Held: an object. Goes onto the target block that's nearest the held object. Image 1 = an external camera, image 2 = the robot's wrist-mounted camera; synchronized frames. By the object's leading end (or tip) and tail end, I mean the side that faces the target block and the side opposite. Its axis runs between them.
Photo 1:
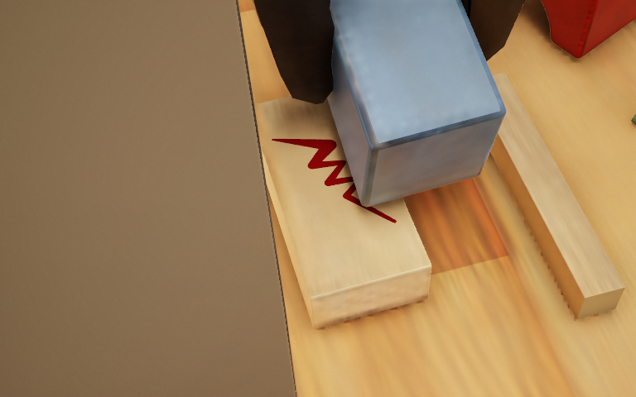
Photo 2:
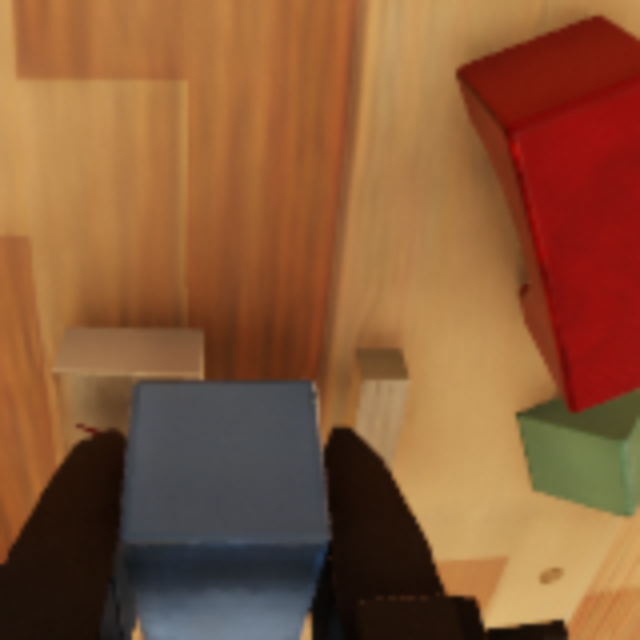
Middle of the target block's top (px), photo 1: [333, 179]
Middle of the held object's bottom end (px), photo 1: [383, 84]
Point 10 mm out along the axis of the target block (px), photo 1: [332, 153]
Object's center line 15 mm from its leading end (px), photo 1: [390, 51]
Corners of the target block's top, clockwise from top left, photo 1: [245, 104], [351, 78], [434, 265], [310, 300]
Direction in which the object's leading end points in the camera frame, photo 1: [-0.04, 0.37, 0.93]
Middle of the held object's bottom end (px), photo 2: [221, 470]
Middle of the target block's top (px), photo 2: [135, 483]
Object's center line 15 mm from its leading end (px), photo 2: [221, 542]
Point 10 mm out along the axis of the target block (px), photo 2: [131, 519]
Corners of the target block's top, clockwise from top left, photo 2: [50, 371], [202, 374], [205, 570], [83, 566]
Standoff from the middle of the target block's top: 11 mm
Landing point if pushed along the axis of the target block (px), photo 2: [221, 430]
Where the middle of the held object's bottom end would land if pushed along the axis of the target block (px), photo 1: [382, 114]
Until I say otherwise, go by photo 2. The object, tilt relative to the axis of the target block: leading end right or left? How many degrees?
1° left
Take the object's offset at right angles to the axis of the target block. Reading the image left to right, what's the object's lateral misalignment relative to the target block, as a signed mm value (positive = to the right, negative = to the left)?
+17 mm
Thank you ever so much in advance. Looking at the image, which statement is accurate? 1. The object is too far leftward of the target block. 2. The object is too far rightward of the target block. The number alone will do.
2
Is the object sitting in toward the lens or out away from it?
in
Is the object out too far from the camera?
No
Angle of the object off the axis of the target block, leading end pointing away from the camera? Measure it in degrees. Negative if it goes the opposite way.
-14
